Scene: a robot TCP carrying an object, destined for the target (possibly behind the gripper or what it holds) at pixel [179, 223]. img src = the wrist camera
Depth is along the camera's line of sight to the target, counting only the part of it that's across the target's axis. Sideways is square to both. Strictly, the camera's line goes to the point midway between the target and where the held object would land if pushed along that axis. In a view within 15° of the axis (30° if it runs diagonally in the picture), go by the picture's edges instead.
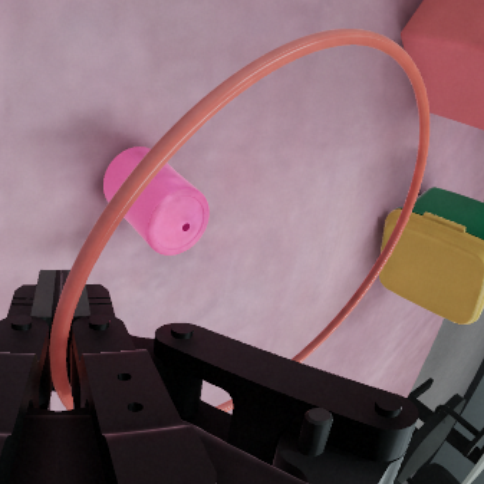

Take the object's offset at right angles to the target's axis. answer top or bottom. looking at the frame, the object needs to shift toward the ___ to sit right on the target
bottom
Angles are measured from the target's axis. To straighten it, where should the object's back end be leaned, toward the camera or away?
It should be leaned toward the camera.
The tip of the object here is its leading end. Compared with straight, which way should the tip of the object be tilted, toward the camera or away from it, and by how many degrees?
Away from the camera, 9°
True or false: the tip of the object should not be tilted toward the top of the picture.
True
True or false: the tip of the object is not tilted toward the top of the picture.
False
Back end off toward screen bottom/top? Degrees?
Toward screen bottom, 6°
